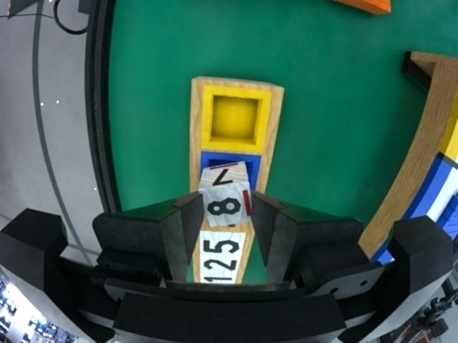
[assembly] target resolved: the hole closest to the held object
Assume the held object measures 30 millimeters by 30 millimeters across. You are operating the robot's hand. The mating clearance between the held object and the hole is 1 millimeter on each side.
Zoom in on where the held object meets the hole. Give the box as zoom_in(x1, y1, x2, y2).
zoom_in(180, 130, 280, 230)
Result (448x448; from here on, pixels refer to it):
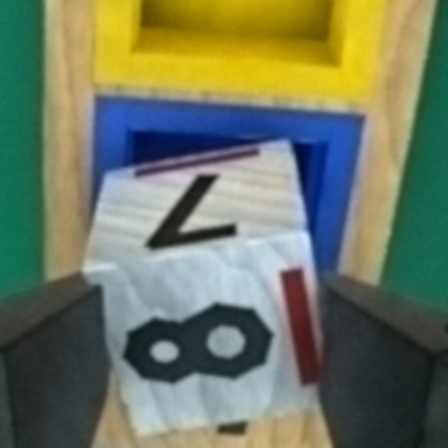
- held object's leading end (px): (214, 235)
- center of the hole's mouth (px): (219, 221)
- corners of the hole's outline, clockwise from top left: (128, 129), (325, 143), (299, 302), (121, 292)
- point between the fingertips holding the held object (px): (214, 289)
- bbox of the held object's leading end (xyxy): [105, 138, 316, 322]
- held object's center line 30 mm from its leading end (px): (215, 343)
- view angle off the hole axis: 31°
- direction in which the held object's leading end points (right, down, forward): [-0.01, -0.45, 0.89]

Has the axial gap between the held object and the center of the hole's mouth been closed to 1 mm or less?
no
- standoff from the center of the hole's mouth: 5 mm
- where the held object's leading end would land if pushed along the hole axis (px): (214, 220)

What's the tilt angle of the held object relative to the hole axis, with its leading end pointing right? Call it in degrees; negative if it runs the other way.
1

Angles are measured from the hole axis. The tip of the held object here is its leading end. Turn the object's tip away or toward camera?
toward

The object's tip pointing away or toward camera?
away

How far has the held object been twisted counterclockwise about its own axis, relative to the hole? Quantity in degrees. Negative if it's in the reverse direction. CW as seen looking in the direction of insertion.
16

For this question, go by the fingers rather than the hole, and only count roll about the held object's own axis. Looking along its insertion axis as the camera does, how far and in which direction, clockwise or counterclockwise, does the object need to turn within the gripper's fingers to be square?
It needs to turn 12° clockwise in the fingers.

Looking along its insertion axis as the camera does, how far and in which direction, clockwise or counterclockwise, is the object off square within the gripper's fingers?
It's 12° counterclockwise off square in the fingers.
